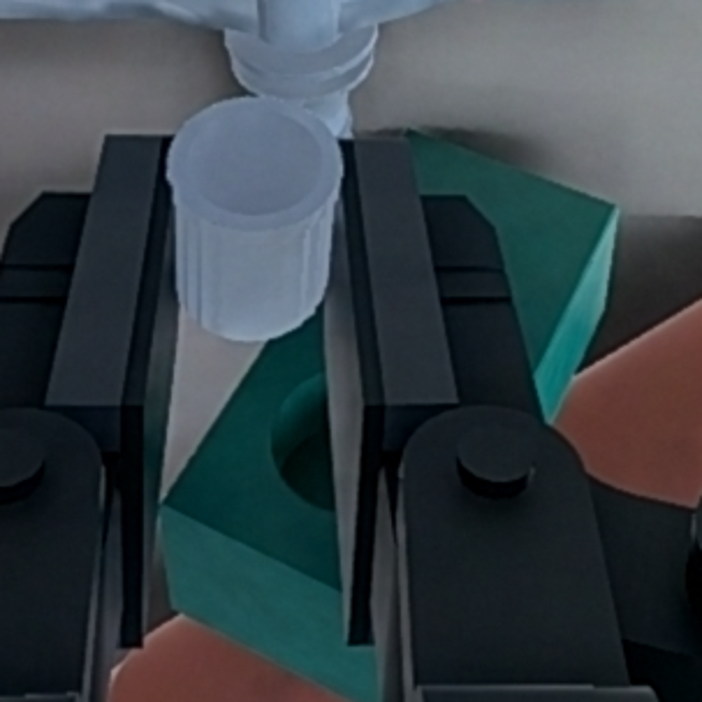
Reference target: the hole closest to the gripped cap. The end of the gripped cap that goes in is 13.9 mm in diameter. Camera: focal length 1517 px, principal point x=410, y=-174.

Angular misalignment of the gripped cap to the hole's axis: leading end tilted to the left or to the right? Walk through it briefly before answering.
Leading end at x=251, y=284
10 mm back along its center line: x=253, y=213
If it were straight, that would be at x=246, y=211
The difference has a component of 7.4 px to the right
At about 11.41 px/mm, that's 7.4 / 11.41 = 0.6 mm
Its rear end leans asin(0.6 / 10) = 3° that way, so its leading end points to the left
Answer: Left
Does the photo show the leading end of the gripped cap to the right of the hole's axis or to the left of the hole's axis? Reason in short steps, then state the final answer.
Leading end at x=251, y=284, hole at x=351, y=436
Gap along the axis ≈ 24.4 mm
Pushed straight in, it lands at x=261, y=437
Its miss has a component of 90.0 px to the left
Scale that way ≈ 9.89 px/mm
Offset = 90.0 / 9.89 = 9.1 mm
Answer: Left
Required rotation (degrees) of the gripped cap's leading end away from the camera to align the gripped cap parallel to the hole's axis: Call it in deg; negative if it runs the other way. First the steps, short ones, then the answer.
If it were straight, the gripped cap would be seen about 38° from end-on
It's seen about 36° from end-on
Its rear end leans 38 - 36 = 2° nearer to the camera, so its leading end points further from the camera
Answer: -2
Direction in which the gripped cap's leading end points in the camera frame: [-0.08, 0.80, 0.59]
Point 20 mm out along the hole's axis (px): x=350, y=312
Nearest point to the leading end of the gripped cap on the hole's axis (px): x=350, y=283
